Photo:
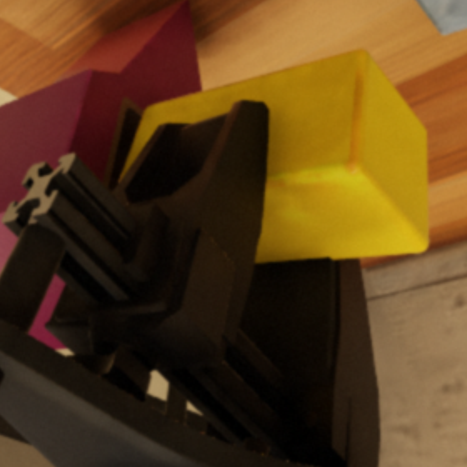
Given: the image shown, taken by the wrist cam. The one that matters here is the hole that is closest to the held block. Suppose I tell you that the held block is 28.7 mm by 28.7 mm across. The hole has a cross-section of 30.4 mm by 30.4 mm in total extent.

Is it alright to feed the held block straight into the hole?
No. Tilt the held block's rear end 4° toward the top of the picture and 3° further from the camera, pivoting on its leading end. Turn it 5° anticlockwise, as seen from its rear end. Then guide it straight in.
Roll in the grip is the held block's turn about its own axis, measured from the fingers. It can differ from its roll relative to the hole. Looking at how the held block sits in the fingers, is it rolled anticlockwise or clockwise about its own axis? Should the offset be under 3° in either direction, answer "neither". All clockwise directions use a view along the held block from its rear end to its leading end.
Anticlockwise
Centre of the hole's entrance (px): (155, 189)
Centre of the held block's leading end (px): (162, 186)
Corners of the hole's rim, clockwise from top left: (127, 104), (199, 164), (185, 279), (100, 220)
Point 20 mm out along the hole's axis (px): (221, 171)
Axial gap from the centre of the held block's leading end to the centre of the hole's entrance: 2.3 mm
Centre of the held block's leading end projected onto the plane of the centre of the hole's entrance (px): (155, 188)
